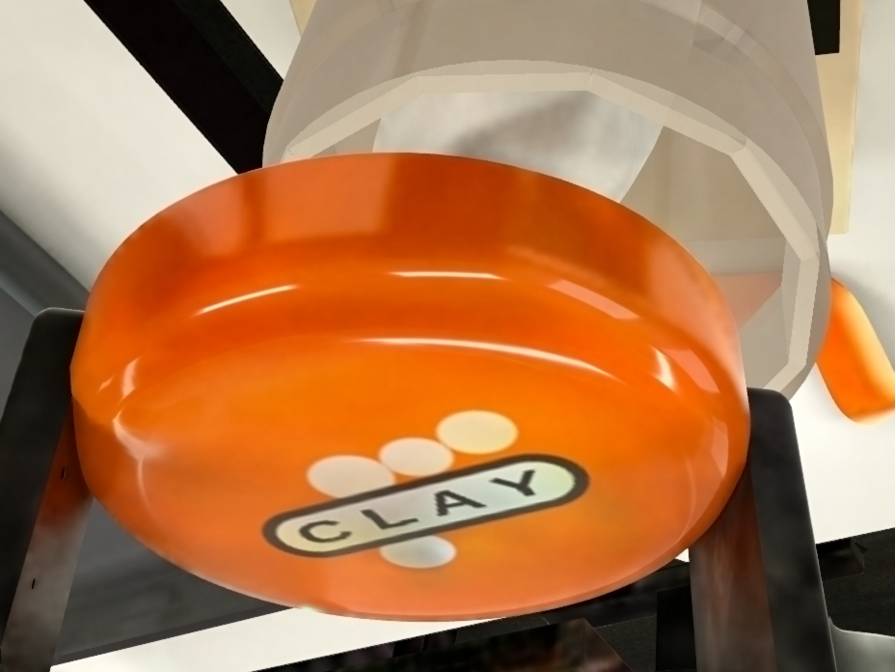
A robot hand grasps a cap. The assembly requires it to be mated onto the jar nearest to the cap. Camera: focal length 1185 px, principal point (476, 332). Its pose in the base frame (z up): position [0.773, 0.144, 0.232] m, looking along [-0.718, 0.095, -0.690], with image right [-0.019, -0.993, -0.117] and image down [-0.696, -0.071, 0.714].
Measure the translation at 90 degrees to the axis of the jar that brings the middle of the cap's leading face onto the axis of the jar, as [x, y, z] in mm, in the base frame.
[4.0, -12.0, 0.0]
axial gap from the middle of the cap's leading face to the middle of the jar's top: 8 mm
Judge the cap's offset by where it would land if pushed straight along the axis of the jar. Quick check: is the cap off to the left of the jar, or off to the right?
It's off to the left.
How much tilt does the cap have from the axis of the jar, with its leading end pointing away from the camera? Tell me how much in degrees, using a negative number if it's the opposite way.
-6
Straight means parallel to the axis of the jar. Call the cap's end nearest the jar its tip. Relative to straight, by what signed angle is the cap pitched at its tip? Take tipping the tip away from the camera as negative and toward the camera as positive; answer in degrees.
+6°
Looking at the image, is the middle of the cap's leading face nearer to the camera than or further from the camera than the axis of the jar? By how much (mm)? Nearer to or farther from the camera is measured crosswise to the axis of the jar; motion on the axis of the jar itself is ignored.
further, 6 mm
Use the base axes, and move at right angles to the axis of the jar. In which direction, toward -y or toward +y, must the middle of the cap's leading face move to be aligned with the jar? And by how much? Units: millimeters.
-y, 12 mm
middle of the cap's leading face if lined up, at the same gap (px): (520, 362)
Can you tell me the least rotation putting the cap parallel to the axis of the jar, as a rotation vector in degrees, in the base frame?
[-6, 7, 0]
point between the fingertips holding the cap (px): (415, 345)
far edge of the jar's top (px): (491, 479)
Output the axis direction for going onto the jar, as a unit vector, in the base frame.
[0.00, 0.00, -1.00]
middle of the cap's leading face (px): (414, 378)
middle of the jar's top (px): (526, 311)
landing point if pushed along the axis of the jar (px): (425, 328)
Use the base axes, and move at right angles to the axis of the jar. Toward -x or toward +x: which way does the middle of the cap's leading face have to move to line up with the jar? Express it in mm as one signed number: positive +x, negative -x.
4
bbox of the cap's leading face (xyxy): [86, 149, 739, 527]
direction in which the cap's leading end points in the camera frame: [0.01, -0.80, 0.60]
